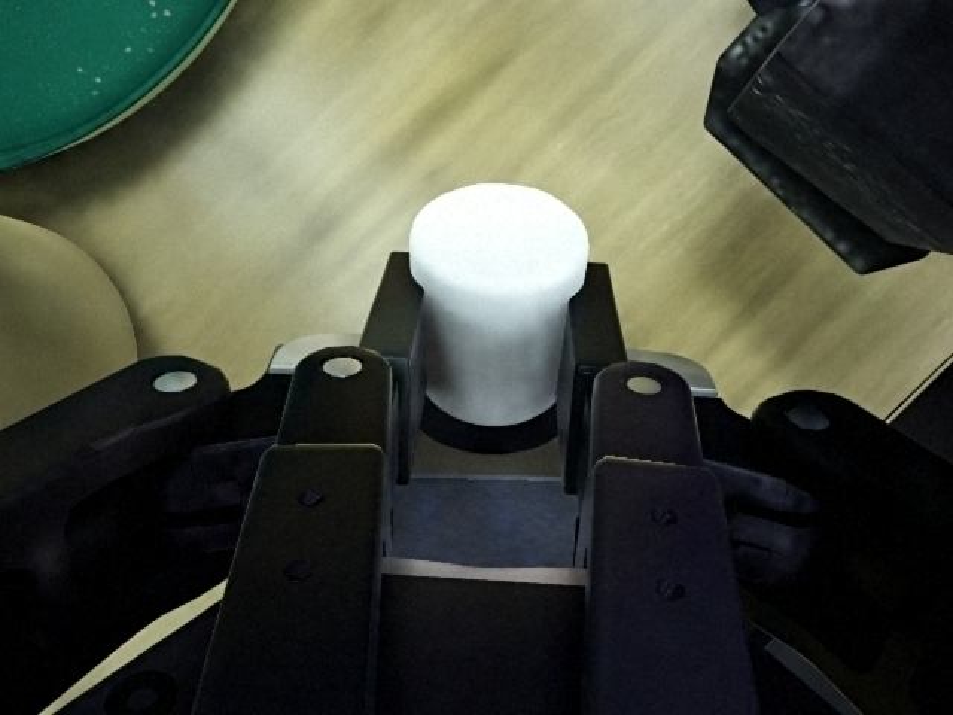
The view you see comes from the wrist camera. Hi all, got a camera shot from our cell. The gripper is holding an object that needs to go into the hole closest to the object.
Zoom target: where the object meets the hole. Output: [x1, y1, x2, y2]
[310, 160, 730, 580]
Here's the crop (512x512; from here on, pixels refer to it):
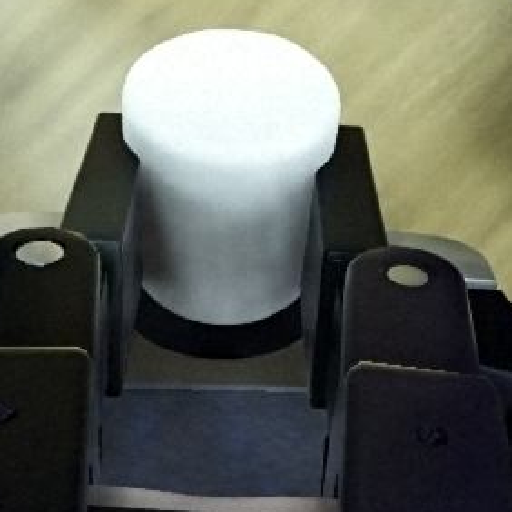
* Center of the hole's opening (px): [218, 304]
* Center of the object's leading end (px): [222, 263]
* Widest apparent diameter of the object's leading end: 178 px
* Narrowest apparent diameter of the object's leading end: 127 px
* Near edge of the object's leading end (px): [218, 331]
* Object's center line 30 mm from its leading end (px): [230, 99]
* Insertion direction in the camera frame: [-0.03, 0.88, 0.48]
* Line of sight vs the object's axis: 44.3°

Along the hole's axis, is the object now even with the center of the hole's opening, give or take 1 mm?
No
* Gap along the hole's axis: 10.0 mm

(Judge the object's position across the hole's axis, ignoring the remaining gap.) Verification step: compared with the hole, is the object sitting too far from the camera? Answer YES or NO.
NO

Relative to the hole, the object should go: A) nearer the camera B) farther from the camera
B

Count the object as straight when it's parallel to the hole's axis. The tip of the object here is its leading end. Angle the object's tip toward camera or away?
toward

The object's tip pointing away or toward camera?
away
